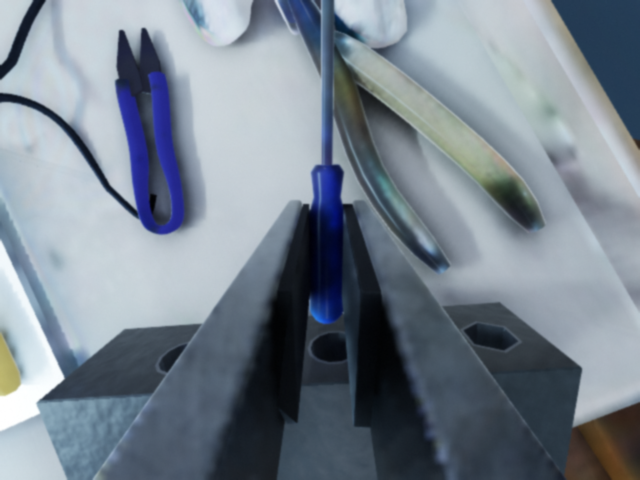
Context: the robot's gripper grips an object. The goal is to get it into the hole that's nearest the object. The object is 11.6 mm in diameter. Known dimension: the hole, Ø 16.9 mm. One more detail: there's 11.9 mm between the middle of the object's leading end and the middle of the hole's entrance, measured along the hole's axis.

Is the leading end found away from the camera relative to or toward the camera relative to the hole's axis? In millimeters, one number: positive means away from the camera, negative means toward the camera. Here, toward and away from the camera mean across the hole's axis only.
-0.5
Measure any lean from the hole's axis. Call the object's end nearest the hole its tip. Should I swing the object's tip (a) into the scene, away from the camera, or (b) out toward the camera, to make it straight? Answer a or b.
b
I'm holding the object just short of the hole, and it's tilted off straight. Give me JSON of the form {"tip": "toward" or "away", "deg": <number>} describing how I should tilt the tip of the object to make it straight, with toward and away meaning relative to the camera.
{"tip": "toward", "deg": 5}
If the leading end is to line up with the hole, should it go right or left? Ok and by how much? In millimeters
Right, 1.8 mm
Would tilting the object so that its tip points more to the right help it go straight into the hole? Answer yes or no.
yes
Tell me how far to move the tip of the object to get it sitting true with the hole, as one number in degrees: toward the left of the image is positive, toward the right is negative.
-5°
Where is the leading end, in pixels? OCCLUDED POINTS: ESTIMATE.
(326, 316)
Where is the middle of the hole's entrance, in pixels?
(334, 346)
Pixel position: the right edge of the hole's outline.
(358, 344)
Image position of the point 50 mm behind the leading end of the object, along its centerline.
(327, 164)
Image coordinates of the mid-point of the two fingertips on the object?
(326, 245)
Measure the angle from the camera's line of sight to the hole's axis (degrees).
55°
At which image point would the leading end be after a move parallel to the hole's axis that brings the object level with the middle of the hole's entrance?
(329, 347)
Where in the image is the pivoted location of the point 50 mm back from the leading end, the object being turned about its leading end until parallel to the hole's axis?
(312, 164)
